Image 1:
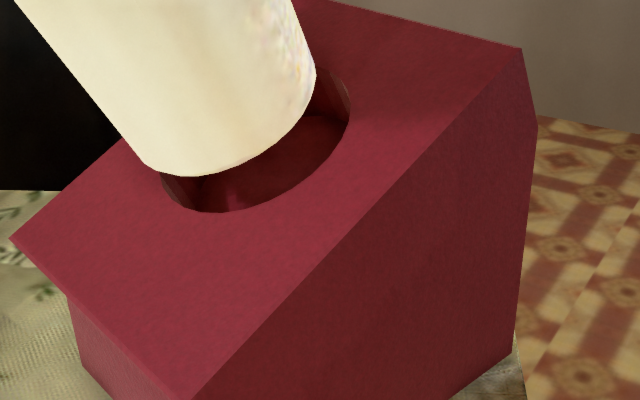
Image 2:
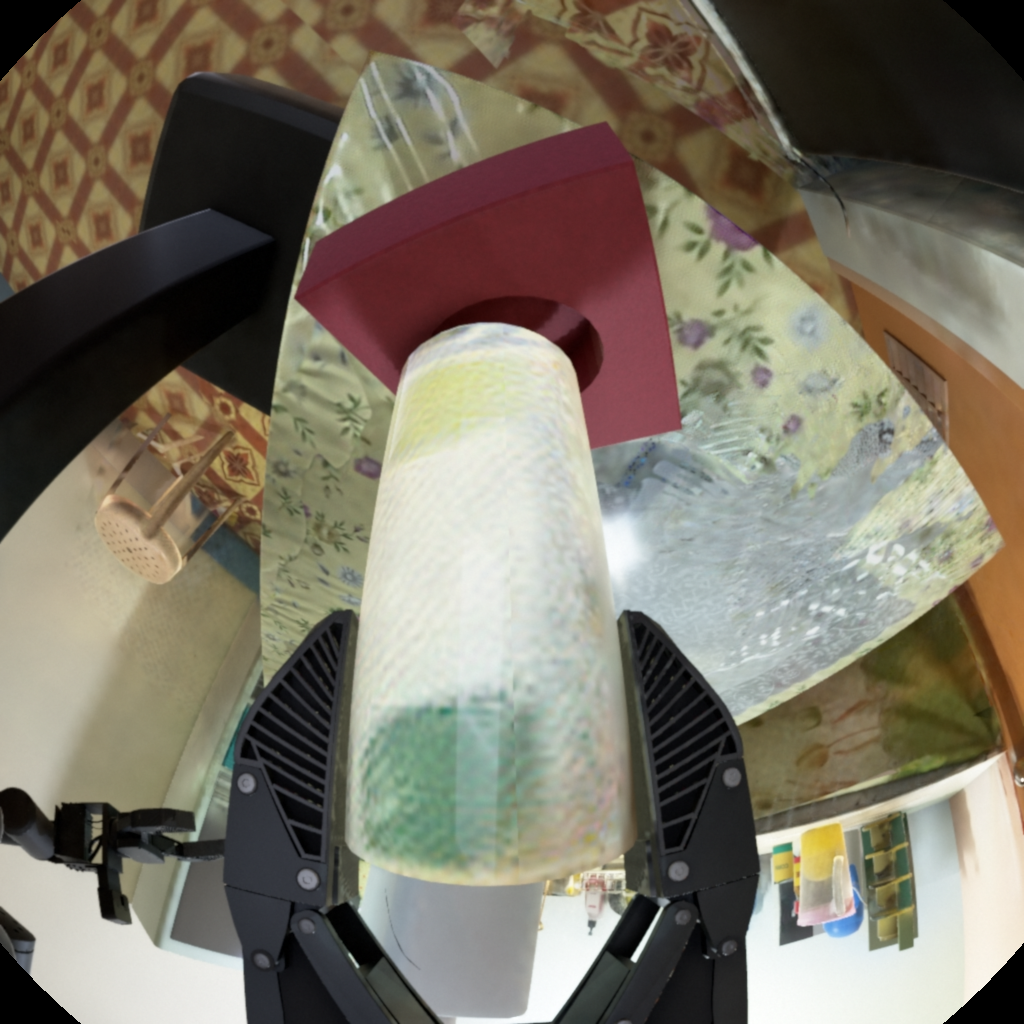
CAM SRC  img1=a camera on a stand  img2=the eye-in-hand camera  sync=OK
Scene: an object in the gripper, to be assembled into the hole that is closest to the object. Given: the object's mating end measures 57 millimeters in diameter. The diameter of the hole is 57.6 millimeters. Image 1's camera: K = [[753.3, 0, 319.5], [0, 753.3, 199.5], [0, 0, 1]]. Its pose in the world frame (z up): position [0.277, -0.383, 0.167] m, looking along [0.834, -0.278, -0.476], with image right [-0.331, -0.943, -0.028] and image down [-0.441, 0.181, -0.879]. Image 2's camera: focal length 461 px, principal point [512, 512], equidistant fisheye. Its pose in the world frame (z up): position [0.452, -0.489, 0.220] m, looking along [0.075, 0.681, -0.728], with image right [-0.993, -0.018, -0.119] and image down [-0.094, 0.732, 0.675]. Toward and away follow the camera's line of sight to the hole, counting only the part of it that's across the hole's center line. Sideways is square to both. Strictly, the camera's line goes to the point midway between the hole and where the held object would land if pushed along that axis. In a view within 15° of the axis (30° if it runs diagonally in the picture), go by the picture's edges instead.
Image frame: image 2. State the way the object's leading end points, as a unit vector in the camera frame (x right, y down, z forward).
[-0.02, -0.91, 0.41]
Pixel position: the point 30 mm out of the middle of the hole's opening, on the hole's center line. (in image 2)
[519, 442]
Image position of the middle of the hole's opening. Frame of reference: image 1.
[252, 132]
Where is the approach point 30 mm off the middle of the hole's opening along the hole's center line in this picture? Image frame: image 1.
[203, 48]
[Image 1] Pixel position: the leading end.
[228, 111]
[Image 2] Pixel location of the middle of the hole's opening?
[514, 364]
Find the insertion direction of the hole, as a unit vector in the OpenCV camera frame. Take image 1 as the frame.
[0.35, 0.64, 0.68]
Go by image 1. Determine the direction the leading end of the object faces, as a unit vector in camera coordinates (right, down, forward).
[0.35, 0.67, 0.66]
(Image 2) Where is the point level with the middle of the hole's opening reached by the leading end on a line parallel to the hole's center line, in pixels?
[488, 371]
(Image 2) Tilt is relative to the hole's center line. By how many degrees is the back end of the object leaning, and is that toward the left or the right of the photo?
2°, toward the left.
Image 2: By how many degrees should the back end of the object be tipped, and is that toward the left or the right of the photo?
2°, toward the right.
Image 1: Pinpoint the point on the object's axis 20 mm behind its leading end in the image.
[195, 54]
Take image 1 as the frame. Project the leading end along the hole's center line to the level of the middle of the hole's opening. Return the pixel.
[234, 122]
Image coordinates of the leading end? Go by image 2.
[488, 381]
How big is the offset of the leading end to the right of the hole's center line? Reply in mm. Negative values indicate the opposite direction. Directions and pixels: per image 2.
-8.5
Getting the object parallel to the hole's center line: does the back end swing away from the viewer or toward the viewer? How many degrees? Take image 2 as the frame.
1 deg away
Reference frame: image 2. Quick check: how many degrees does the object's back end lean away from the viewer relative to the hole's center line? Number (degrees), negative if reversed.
-1
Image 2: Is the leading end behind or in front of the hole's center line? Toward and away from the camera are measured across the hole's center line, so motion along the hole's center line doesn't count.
behind
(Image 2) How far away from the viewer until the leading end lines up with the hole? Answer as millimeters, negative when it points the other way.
-2.7
